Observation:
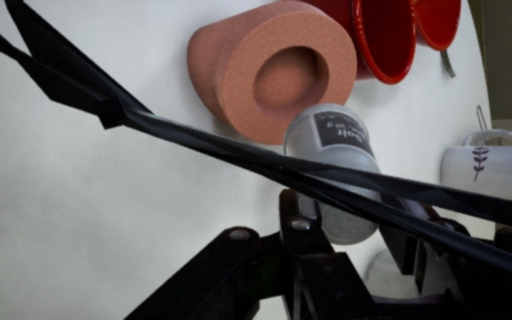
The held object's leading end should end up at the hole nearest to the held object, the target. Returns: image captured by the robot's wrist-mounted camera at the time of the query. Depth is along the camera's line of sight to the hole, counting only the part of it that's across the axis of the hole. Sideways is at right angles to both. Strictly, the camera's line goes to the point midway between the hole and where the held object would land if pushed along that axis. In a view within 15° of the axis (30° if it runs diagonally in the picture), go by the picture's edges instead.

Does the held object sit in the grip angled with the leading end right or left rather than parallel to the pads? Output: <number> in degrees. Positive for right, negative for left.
0

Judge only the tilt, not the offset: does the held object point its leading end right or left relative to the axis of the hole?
Right

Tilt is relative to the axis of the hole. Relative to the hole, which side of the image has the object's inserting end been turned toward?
Right

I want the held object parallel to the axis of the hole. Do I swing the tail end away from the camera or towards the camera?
Away

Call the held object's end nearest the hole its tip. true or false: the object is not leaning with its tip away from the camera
false

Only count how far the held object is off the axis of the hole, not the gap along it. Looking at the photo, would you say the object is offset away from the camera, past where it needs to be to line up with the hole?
Yes

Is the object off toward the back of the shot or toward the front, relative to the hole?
Toward the back
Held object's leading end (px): (325, 142)
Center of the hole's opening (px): (291, 85)
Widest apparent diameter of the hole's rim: 83 px
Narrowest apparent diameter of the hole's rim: 67 px
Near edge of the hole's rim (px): (269, 57)
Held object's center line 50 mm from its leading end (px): (338, 190)
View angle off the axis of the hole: 35 degrees
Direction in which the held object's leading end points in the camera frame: [0.03, -0.46, 0.89]
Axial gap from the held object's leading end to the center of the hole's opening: 42.5 mm
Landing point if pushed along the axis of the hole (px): (295, 104)
